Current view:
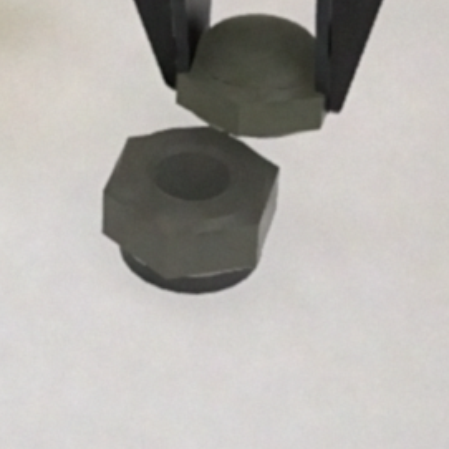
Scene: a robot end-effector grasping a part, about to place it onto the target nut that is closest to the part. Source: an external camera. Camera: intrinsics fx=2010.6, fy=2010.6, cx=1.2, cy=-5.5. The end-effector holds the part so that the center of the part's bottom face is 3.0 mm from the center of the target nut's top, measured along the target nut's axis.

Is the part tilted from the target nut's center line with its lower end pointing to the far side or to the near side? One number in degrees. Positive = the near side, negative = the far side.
7.1
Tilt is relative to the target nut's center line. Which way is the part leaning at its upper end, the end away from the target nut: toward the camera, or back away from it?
Back away from it
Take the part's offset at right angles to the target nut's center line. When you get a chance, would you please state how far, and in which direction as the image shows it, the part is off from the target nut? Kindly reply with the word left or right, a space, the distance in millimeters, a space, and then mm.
right 5.1 mm
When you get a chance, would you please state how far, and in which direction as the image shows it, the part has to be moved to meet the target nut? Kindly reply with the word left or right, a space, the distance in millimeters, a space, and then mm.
left 5.1 mm
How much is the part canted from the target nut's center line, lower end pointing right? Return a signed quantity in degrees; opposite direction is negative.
-0.1
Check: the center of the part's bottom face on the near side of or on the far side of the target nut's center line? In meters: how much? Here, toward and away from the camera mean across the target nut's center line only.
0.0065 m to the far side
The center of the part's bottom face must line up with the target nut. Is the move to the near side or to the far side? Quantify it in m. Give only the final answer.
0.0065 m to the near side
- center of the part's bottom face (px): (256, 104)
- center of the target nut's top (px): (193, 171)
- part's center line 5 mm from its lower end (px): (260, 54)
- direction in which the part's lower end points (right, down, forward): [-0.01, 0.89, 0.45]
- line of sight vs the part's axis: 60.2°
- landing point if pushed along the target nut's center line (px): (254, 130)
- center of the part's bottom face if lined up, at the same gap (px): (194, 144)
